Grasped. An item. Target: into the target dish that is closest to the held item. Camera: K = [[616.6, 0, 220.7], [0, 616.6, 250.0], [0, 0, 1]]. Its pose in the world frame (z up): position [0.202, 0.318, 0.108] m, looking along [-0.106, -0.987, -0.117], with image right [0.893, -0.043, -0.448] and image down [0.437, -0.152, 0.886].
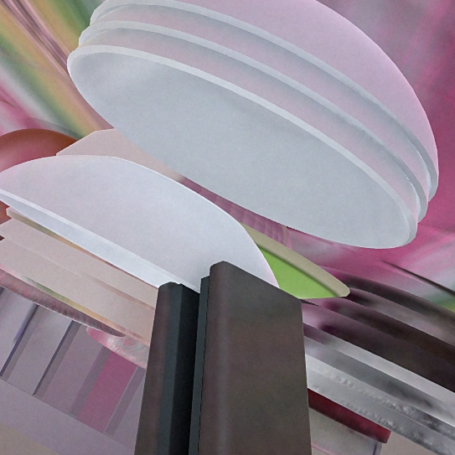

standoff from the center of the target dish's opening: 9 mm

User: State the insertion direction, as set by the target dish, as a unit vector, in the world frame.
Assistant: [0.00, 0.00, -1.00]

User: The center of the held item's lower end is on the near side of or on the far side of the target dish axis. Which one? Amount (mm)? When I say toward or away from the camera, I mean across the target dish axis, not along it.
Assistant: far side, 22 mm

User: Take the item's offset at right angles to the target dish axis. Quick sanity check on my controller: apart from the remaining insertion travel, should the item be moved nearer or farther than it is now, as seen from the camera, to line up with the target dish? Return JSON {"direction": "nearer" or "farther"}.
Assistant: {"direction": "nearer"}
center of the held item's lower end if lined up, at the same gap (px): [216, 201]

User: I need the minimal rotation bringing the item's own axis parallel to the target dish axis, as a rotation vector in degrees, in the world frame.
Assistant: [1, 1, 0]

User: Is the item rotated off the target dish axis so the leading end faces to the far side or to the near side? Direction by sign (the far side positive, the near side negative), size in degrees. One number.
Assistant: +1.1
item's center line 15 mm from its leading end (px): [146, 253]

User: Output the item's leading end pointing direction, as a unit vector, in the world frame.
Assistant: [0.01, -0.02, -1.00]
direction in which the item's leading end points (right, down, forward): [0.46, -0.88, 0.14]
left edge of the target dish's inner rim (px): [76, 78]

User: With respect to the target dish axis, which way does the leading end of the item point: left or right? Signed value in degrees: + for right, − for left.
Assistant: +0.7

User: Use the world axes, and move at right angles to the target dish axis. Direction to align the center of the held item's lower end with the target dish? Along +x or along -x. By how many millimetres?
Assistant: +x, 12 mm
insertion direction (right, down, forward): [0.45, -0.89, 0.12]
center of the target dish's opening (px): [236, 162]
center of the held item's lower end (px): [175, 199]
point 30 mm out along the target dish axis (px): [171, 290]
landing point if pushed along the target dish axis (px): [192, 166]
